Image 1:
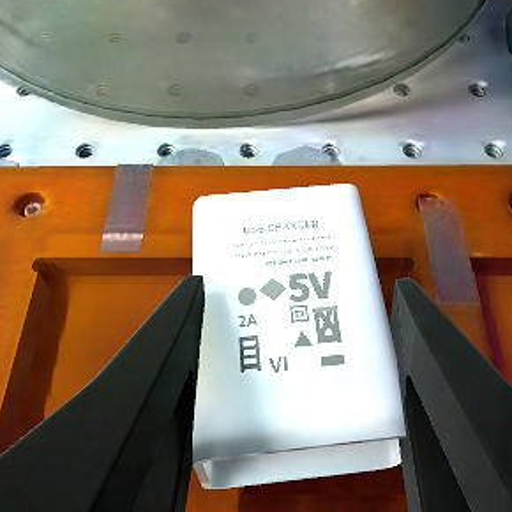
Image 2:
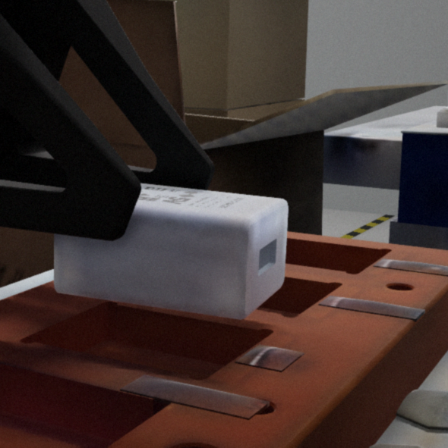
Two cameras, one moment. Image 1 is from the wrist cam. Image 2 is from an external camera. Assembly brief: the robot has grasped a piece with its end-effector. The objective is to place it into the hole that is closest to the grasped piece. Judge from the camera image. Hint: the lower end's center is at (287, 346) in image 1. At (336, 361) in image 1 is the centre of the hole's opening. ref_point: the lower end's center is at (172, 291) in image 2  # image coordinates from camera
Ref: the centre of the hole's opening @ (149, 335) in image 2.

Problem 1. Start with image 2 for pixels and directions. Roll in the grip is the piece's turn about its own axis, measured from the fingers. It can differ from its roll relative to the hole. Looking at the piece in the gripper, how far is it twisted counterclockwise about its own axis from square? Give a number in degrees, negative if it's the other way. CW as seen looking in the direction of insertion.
7.2
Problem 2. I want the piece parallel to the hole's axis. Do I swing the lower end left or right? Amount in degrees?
right, 0.4 degrees
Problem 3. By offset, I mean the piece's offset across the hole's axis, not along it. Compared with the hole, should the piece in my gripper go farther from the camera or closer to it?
It should go closer to the camera.
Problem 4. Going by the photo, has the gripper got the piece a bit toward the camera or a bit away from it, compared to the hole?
A bit away from the camera, 9 mm.
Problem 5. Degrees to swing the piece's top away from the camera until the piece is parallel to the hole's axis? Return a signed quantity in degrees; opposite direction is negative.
0.4
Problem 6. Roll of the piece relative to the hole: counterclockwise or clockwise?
counterclockwise
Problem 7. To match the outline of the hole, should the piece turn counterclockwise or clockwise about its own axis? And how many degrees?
clockwise, 6.0 degrees
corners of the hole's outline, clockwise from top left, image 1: (248, 256), (413, 256), (449, 495), (240, 496)
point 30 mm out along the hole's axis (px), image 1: (349, 305)
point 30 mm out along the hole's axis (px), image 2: (150, 208)
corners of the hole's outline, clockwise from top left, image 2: (16, 341), (107, 300), (277, 330), (203, 381)
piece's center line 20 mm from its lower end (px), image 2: (174, 208)
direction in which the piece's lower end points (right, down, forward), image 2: [-0.01, 0.98, 0.19]
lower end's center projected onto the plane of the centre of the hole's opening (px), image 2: (172, 324)
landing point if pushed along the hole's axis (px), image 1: (287, 359)
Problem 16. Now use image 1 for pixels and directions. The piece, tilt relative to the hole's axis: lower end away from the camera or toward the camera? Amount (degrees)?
toward, 0.5 degrees
